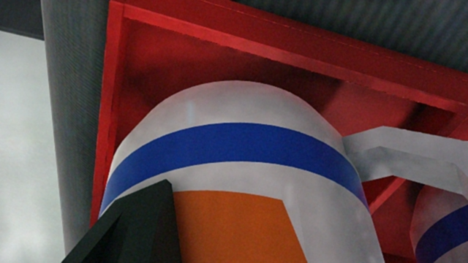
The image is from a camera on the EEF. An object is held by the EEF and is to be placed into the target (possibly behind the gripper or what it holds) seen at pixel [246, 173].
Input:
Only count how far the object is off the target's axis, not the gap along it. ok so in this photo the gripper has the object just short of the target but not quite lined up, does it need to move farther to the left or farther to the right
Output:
farther to the right
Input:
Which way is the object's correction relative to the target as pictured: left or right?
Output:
Right
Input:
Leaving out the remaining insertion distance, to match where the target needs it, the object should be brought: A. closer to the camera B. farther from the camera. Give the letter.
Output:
B
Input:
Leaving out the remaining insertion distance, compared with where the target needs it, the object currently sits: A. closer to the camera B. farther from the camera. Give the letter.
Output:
A
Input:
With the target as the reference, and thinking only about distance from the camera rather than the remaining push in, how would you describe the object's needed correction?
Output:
Further from the camera
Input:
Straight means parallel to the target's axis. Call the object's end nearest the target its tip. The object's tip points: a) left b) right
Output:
a
